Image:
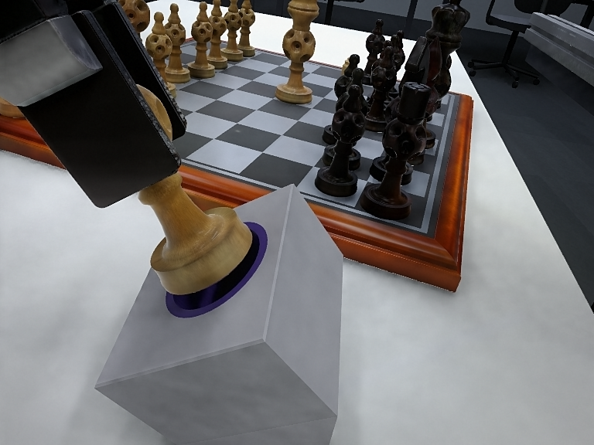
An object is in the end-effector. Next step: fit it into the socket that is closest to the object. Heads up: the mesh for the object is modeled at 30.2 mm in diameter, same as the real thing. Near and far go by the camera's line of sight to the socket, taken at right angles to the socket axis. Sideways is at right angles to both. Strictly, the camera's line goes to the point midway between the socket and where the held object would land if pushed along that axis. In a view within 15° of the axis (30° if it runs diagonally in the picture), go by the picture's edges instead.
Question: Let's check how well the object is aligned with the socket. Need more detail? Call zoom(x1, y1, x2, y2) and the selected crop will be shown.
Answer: zoom(90, 160, 300, 370)
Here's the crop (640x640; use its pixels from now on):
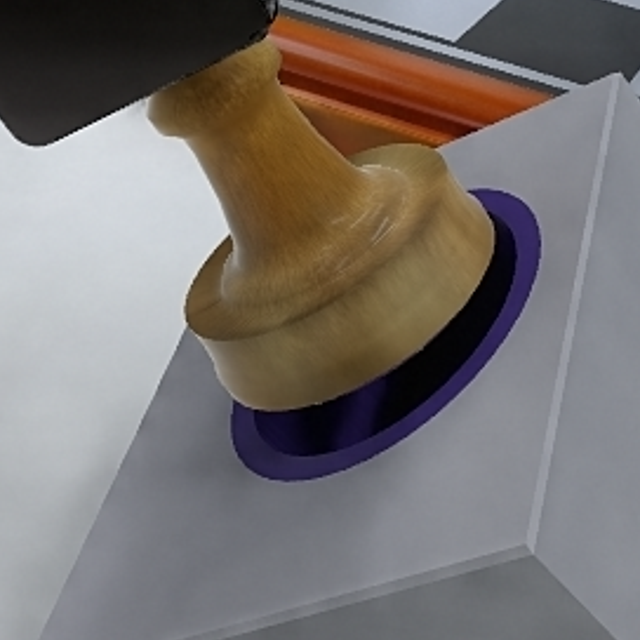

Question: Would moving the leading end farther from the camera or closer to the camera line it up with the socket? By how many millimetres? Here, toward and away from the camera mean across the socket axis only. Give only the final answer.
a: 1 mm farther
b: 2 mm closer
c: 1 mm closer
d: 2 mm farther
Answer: d

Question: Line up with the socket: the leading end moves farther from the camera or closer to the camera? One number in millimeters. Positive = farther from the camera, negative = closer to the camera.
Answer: 2

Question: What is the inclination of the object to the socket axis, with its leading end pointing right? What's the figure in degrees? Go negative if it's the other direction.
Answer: -7

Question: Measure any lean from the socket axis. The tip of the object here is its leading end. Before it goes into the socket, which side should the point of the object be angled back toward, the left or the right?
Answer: It should be angled back toward the right.

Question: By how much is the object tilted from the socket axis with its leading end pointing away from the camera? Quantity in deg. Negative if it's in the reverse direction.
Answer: -1

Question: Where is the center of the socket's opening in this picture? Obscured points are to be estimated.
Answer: [382, 324]

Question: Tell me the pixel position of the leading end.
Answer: [363, 305]

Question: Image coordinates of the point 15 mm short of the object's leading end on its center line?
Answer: [282, 189]

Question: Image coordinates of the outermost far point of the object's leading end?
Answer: [319, 258]

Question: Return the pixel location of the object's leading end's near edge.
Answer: [416, 362]

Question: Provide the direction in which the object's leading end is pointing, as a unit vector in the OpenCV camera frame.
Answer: [0.42, 0.77, 0.48]

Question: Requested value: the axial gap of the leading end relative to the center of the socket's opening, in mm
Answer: 4

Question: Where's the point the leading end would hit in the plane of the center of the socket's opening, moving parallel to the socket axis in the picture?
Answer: [388, 332]

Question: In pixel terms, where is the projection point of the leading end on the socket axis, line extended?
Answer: [357, 297]
